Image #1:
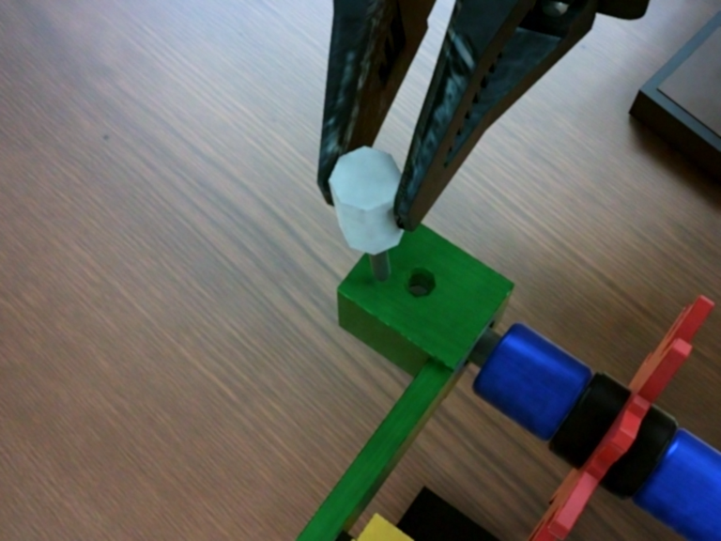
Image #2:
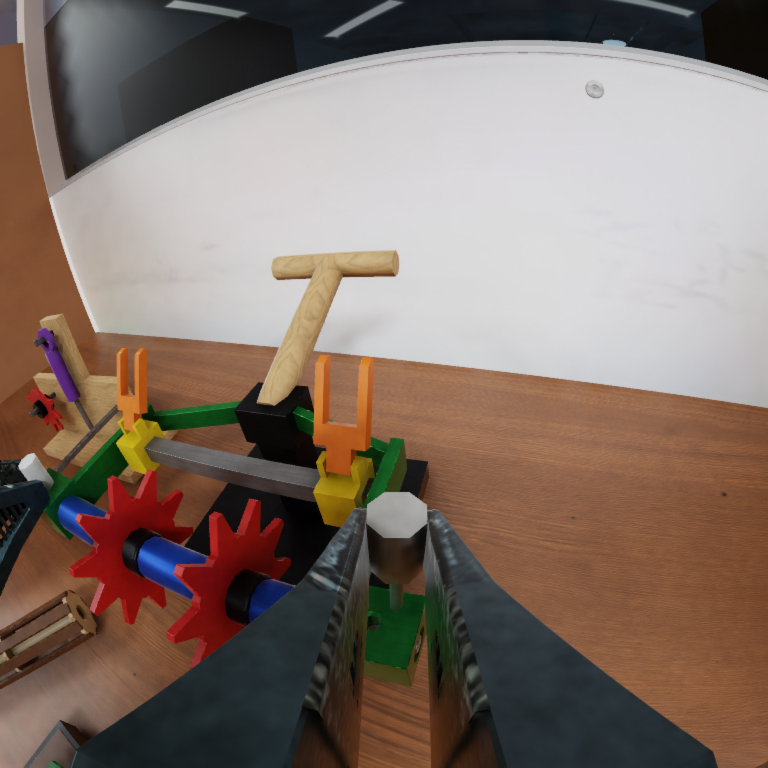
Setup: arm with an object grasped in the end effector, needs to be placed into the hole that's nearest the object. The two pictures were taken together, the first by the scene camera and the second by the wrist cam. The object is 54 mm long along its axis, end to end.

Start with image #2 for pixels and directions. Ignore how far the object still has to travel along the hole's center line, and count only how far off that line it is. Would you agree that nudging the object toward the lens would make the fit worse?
No
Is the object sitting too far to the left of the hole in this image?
No
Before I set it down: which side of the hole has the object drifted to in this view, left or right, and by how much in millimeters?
Right, 9.3 millimeters
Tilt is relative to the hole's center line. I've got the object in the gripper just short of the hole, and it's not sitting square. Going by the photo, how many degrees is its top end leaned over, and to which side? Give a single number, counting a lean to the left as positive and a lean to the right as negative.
-5°
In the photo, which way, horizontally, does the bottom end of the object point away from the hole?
Left
